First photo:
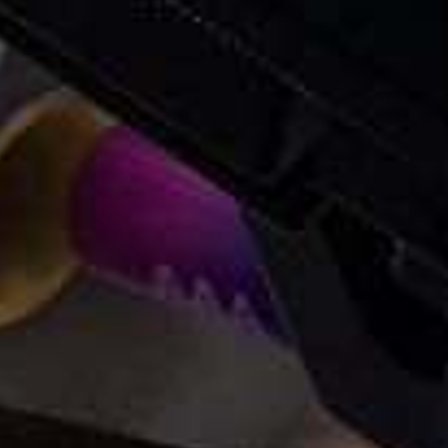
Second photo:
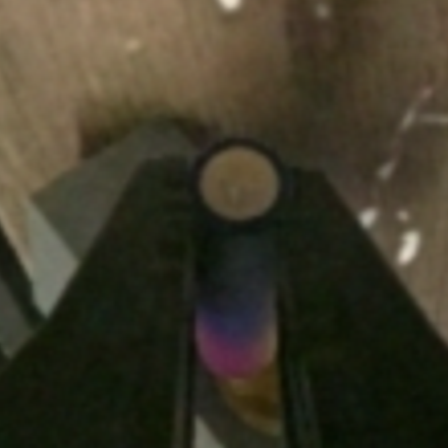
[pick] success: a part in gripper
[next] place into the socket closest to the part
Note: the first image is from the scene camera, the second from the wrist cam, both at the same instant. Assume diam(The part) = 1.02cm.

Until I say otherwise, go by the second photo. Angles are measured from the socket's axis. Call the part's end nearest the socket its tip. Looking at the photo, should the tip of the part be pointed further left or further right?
It should be pointed further left.

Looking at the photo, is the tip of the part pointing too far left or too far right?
It's pointing too far right.

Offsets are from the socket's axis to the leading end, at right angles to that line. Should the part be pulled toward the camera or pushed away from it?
pulled

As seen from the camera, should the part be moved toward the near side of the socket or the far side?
near

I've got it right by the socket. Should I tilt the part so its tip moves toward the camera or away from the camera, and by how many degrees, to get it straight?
Tip toward the camera, 8°

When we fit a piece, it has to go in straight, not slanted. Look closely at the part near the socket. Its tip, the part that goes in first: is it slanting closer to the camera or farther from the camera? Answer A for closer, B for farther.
B
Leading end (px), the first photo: (108, 190)
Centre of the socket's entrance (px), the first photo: (32, 206)
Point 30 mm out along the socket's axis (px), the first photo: (386, 425)
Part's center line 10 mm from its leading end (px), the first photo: (232, 239)
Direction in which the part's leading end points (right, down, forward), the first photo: [-0.73, -0.32, 0.60]
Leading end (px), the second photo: (236, 339)
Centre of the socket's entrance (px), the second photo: (278, 363)
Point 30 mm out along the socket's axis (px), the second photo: (315, 241)
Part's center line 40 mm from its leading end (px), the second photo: (239, 199)
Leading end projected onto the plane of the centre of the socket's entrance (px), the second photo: (236, 342)
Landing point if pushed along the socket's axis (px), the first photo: (97, 183)
